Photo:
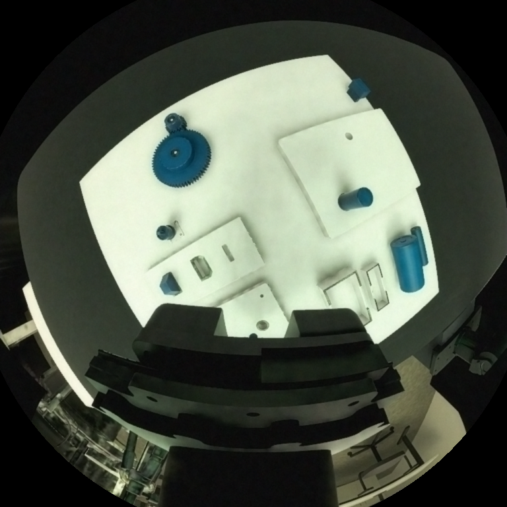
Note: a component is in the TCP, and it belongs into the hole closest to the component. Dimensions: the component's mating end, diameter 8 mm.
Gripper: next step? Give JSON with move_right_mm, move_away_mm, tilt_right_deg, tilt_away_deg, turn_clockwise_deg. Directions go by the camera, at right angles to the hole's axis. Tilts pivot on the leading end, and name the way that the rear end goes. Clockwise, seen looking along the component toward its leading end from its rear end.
{"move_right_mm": 9.9, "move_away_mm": -2.2, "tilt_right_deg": 0, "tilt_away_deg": 8, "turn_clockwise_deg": 0}
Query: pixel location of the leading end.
(253, 336)
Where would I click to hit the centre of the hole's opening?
(262, 325)
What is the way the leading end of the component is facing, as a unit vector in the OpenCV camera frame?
[0.00, 0.02, 1.00]
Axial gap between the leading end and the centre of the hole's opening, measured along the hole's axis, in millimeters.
17.4 mm
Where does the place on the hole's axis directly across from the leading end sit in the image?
(263, 334)
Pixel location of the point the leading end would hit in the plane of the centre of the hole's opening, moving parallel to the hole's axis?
(253, 328)
